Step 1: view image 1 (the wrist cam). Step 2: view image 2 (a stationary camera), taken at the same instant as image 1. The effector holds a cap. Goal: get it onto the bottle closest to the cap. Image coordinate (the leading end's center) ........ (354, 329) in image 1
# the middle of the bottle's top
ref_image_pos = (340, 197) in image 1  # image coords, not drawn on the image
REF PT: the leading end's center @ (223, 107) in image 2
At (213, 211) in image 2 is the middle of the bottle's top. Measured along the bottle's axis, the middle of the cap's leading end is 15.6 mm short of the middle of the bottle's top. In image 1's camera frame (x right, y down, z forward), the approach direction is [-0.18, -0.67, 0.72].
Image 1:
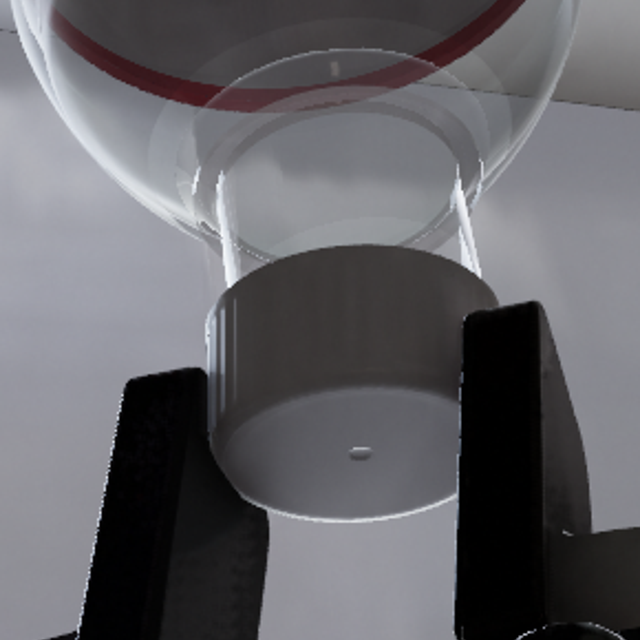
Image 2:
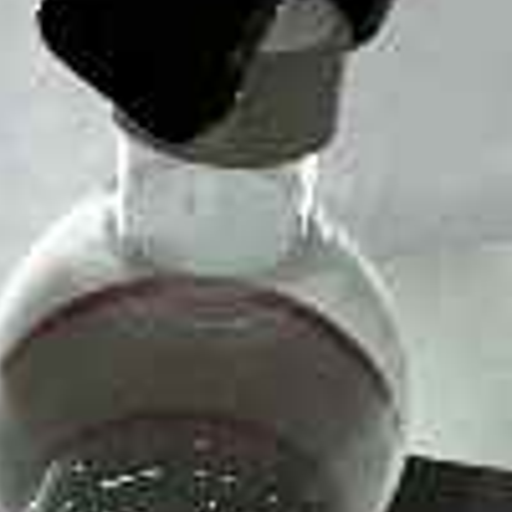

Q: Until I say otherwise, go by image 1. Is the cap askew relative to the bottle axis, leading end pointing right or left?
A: Right
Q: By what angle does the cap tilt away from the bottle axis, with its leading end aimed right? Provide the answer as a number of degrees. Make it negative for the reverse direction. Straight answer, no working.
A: 5
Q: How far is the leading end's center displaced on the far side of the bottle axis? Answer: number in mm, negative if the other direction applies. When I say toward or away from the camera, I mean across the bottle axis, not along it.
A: 1
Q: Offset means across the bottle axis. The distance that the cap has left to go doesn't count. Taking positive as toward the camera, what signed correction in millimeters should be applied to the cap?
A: +1 mm
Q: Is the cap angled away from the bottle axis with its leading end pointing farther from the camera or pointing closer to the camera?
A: Closer
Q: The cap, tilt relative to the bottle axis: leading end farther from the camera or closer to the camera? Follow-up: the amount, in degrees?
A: Closer, 4°
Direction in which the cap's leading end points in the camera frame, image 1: [-0.10, -0.73, 0.67]
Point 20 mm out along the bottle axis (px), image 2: (226, 81)
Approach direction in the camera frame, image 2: [-0.16, 0.73, 0.66]
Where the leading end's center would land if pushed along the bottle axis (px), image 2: (213, 207)
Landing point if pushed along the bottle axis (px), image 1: (335, 202)
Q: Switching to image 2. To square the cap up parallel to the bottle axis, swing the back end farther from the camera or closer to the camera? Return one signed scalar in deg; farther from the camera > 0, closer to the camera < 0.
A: -7
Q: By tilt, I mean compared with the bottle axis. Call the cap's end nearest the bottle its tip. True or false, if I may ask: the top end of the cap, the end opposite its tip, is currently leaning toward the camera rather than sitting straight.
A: False
